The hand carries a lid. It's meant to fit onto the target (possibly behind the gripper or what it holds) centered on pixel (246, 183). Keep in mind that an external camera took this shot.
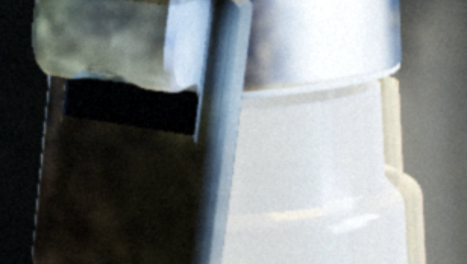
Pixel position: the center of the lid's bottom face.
(221, 78)

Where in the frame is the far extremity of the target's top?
(243, 157)

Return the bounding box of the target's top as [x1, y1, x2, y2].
[85, 155, 414, 216]

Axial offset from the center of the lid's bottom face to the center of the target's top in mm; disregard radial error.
13.9 mm

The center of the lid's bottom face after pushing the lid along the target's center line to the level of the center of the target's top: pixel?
(228, 184)

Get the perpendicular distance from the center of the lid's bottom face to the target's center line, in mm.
2.3 mm

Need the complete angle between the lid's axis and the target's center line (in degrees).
0°
